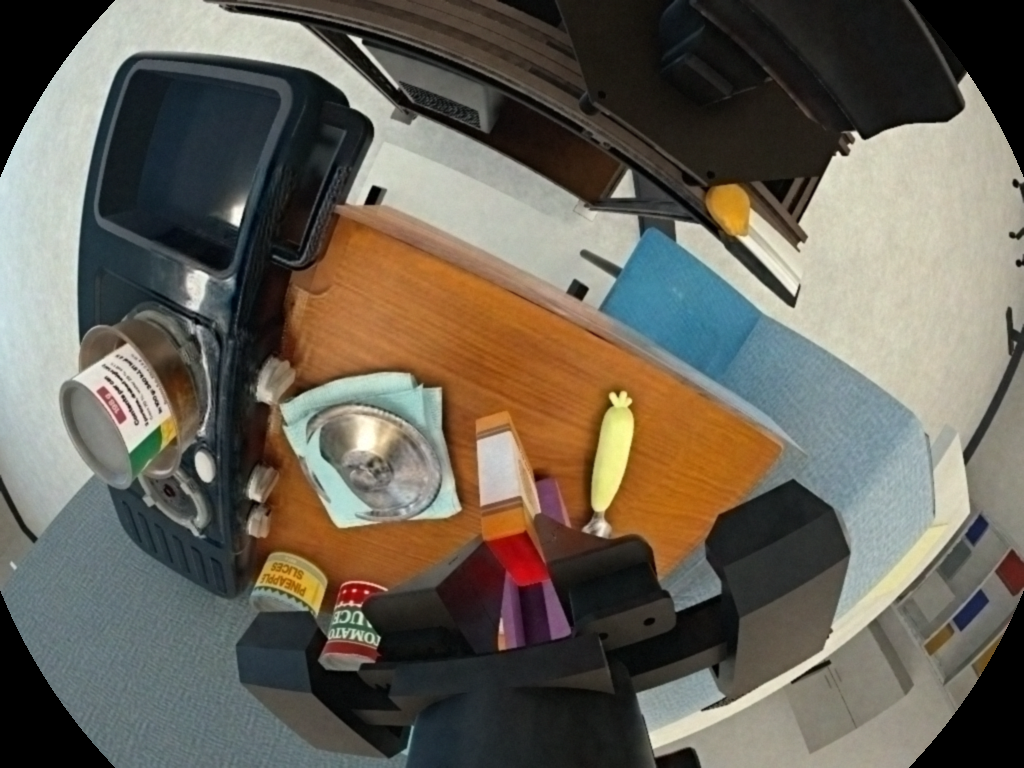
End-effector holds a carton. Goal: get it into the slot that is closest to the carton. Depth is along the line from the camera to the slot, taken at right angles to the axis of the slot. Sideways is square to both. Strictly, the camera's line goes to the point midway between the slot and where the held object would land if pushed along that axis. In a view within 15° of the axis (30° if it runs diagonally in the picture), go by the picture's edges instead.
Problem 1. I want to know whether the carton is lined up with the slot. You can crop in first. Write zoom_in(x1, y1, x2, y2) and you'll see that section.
zoom_in(350, 390, 720, 760)
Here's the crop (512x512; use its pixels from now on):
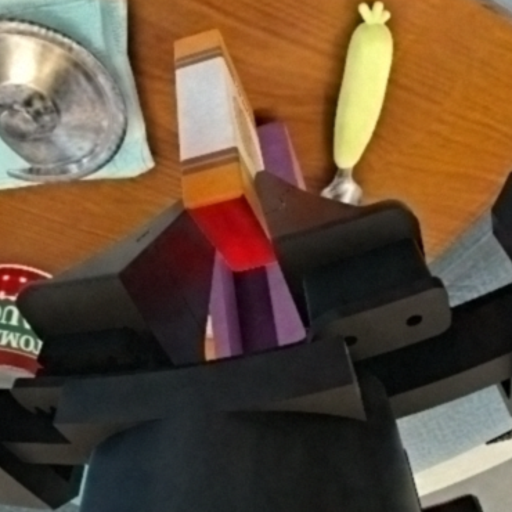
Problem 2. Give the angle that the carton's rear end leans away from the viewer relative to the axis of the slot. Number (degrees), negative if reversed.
3
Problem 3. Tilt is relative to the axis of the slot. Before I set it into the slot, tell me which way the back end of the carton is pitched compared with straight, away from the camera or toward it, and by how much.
Away from the camera by 3°
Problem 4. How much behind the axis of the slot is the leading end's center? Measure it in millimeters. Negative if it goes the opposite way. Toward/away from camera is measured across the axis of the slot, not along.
20.2
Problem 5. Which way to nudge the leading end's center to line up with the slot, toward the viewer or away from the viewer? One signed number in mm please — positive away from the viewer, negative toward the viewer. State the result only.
-20.2
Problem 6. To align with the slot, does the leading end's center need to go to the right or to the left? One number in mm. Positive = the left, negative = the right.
20.4
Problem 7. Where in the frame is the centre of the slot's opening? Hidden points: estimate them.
[244, 280]
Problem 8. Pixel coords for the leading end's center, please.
[244, 184]
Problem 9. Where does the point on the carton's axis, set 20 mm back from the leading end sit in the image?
[229, 155]
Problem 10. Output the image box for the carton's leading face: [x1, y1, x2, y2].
[213, 109, 283, 273]
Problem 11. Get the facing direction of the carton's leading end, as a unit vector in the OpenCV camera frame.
[0.30, 0.77, 0.57]
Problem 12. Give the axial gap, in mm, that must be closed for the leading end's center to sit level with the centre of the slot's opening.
32.2 mm
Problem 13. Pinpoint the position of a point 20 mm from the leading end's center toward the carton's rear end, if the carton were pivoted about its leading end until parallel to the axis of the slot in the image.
[230, 157]
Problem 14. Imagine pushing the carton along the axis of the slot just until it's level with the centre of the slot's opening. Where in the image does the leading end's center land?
[262, 218]
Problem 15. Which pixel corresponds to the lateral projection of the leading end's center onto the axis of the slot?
[222, 252]
